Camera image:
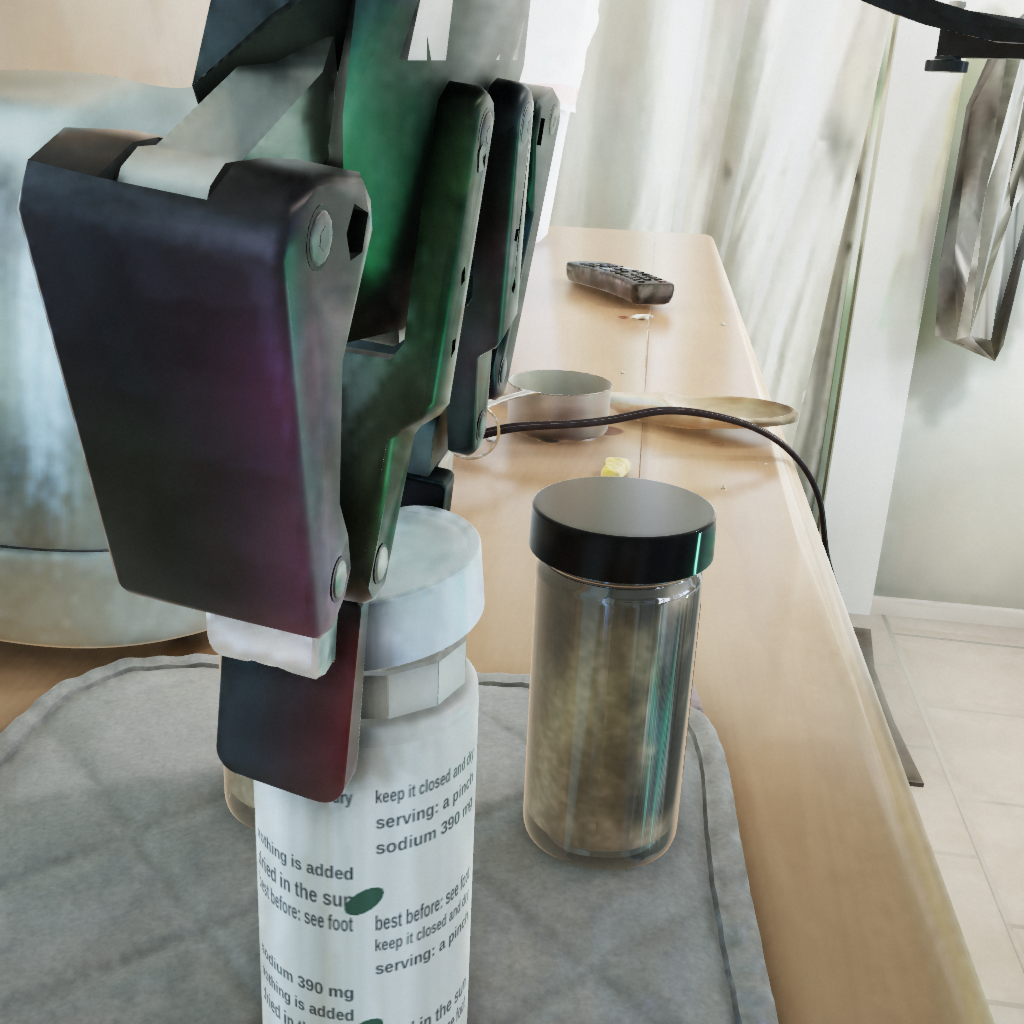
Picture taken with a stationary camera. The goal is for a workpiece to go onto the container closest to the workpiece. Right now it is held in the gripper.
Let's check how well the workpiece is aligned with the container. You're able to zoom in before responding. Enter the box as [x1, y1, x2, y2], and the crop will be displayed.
[150, 480, 540, 870]
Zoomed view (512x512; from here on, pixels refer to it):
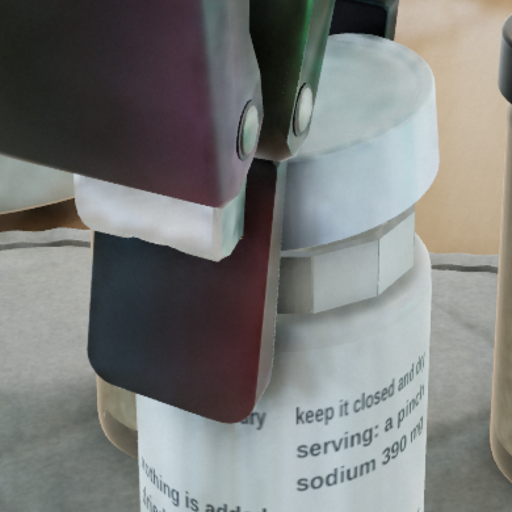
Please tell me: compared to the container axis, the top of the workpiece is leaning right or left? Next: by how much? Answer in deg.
5 deg left
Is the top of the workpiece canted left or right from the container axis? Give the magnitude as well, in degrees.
5 deg left
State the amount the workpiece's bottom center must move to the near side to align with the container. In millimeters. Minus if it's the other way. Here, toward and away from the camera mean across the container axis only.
-4
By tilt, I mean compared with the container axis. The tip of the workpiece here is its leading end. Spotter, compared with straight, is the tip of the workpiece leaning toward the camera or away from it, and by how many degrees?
Away from the camera, 2°
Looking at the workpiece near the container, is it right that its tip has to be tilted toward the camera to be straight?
Yes
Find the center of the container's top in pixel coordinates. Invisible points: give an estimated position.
(283, 193)
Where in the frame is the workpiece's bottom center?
(279, 171)
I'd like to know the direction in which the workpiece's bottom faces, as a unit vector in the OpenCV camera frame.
[0.04, 0.92, 0.39]
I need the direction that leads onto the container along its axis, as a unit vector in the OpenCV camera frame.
[-0.04, 0.94, 0.34]
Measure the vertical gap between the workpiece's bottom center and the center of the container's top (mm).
5
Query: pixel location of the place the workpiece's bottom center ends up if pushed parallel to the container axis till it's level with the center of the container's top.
(280, 205)
